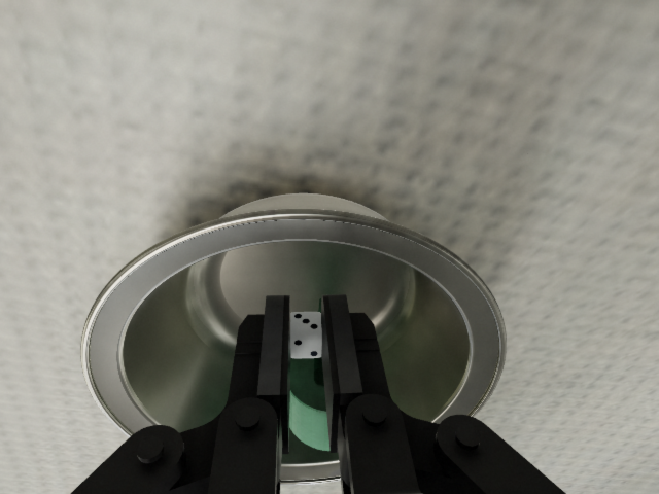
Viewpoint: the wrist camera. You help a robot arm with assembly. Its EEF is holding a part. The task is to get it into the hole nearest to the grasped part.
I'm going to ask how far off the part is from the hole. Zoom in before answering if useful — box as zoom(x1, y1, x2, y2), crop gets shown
zoom(240, 270, 410, 440)
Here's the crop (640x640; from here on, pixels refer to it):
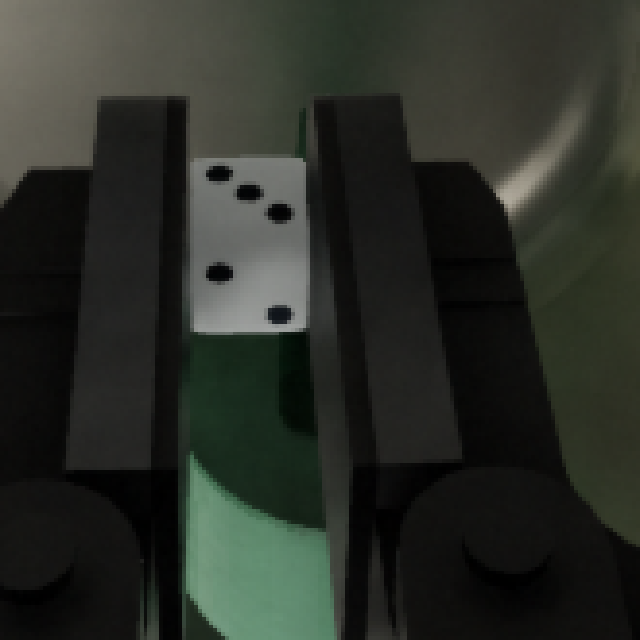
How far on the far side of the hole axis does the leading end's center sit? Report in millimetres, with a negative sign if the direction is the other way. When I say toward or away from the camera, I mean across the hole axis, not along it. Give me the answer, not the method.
-3
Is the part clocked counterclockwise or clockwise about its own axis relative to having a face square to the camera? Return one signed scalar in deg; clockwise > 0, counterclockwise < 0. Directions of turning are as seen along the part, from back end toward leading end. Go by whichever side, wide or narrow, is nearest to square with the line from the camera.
-1
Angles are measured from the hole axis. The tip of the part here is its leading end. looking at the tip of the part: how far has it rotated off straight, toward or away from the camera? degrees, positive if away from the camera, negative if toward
-4°
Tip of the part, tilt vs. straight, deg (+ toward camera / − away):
4°
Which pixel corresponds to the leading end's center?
(248,293)
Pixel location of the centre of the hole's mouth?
(348,375)
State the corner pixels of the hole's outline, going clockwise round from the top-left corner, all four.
(277,321), (413,319), (424,432), (280,435)
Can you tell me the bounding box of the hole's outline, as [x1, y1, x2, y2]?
[277, 319, 424, 435]
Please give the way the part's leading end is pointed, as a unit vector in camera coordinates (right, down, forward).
[-0.03, 0.83, 0.55]
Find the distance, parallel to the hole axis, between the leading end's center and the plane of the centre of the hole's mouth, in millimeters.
14 mm
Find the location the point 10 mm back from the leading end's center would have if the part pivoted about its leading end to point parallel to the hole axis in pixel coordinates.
(248,210)
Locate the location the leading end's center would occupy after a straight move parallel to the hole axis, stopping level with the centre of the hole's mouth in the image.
(248,399)
